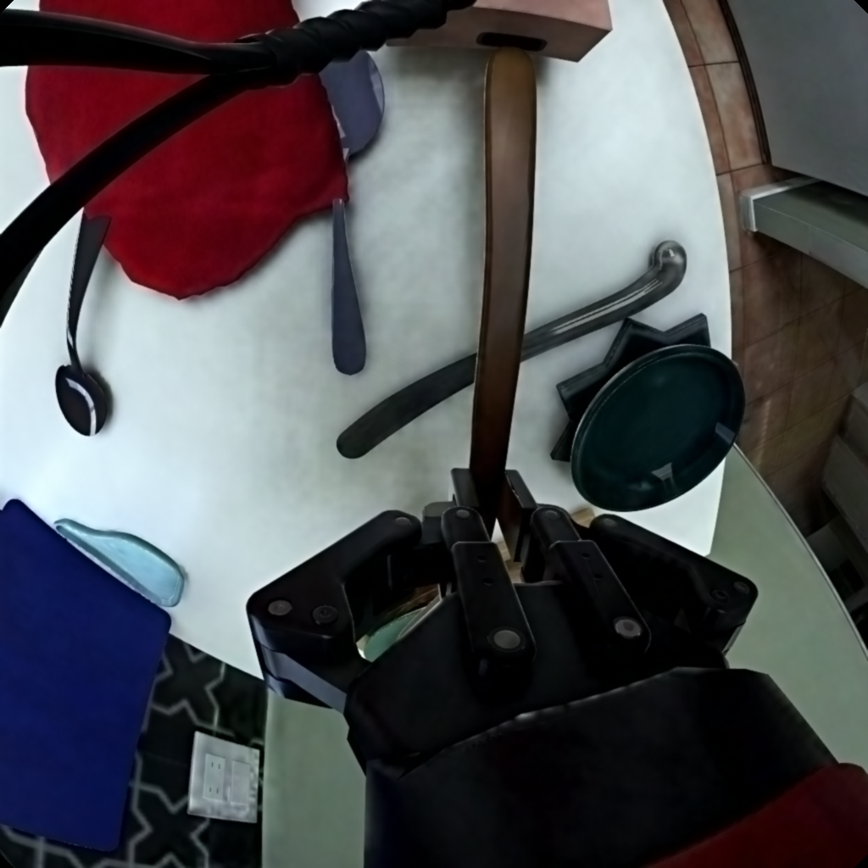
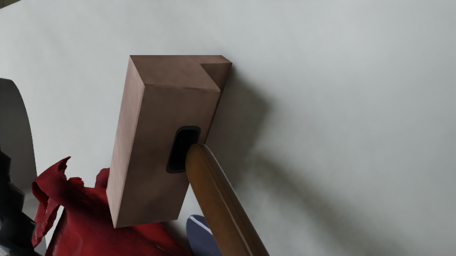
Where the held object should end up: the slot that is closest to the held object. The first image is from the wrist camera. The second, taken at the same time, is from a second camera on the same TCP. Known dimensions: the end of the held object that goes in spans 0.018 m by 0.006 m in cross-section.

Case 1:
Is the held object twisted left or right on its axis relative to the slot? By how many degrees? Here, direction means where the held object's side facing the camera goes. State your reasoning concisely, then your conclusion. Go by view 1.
Across its leading end, its midline runs from [498, 46] to [525, 50]
Matched to the slot, that would run from [498, 46] to [524, 50]
So it's rolled about 2° left
Final answer: Left, 2°

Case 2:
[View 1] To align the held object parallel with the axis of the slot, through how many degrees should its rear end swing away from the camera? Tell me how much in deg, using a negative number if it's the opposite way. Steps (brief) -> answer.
Leading end at [511, 48]
50 mm back along its center line: [507, 167]
If it were straight, that would be at [517, 168]
The difference has a component of 0.5 px closer to the camera
At about 0.65 px/mm, that's 0.5 / 0.65 = 0.8 mm
Its rear end leans asin(0.8 / 50) = 1° that way, so its leading end points farther from the camera
Final answer: 1

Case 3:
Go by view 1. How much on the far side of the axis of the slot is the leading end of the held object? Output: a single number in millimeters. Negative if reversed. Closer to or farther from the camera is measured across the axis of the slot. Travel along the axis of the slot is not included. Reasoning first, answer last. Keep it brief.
View 1: leading end at [511, 48], slot at [511, 41]
View 2: leading end at [192, 150], slot at [183, 150]
Let g be the gap along the axis, d the offset away from view 1's camera, and s the offset to the right in view 1
s ≈ -0.2 mm
In view 1 it looks 2.7 mm out along the axis: 0.86 g + 0.51 d = 2.7
In view 2 it looks 3.3 mm across the axis (right is positive): 0.95 d + 0.31 s = 3.3
Solving: g = 1.0 mm, d = 3.5 mm
Final answer: 3.5

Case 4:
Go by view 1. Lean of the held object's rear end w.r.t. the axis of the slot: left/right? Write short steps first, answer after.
Leading end at [511, 48]
50 mm back along its center line: [507, 167]
If it were straight, that would be at [517, 168]
The difference has a component of 10.0 px left
At about 2.93 px/mm, that's 10.0 / 2.93 = 3.4 mm
Its rear end leans asin(3.4 / 50) = 4° that way, so its leading end points right
Final answer: Left
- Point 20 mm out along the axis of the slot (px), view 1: [514, 86]
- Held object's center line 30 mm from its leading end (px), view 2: [219, 208]
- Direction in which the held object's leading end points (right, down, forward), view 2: [-0.40, -0.63, 0.67]
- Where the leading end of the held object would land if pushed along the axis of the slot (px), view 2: [191, 148]
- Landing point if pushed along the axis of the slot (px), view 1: [511, 46]

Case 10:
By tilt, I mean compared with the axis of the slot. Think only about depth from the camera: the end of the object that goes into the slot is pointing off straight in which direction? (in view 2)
Toward the camera
